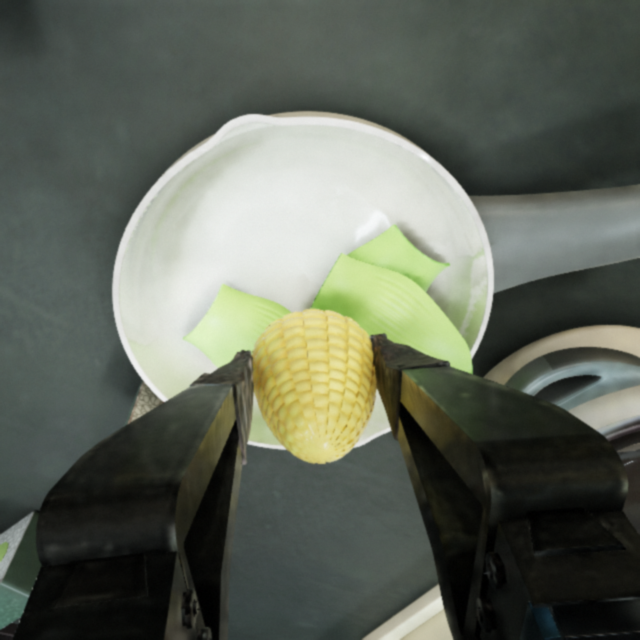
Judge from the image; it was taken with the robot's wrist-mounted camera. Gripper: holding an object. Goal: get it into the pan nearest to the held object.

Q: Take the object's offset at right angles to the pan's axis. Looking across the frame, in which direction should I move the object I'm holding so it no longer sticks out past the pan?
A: To the left.
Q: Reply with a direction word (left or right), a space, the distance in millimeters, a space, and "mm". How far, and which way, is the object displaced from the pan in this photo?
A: right 1 mm
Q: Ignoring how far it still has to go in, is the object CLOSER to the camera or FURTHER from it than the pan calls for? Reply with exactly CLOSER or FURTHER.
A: FURTHER
